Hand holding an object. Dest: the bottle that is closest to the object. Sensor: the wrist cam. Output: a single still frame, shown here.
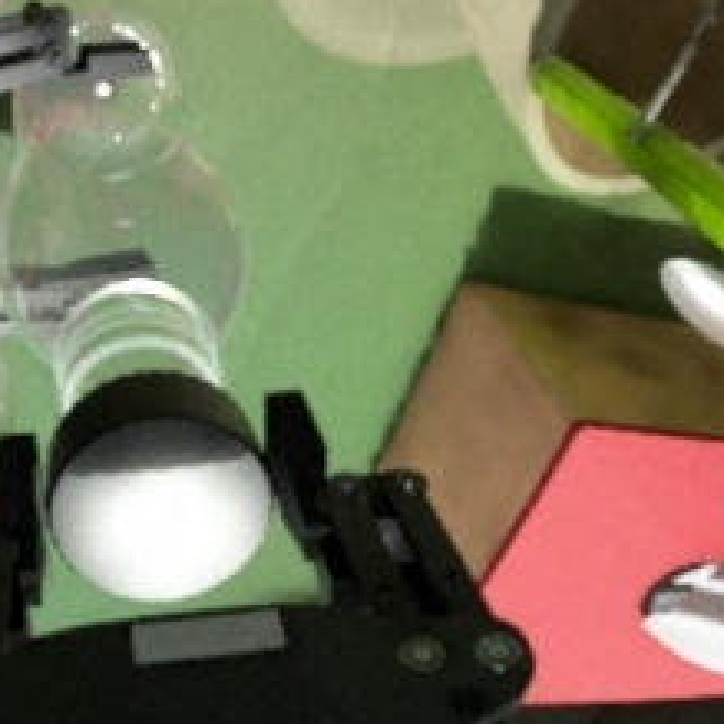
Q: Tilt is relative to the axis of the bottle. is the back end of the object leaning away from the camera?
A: no

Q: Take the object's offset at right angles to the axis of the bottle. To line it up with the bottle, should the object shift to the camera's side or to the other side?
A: the other side
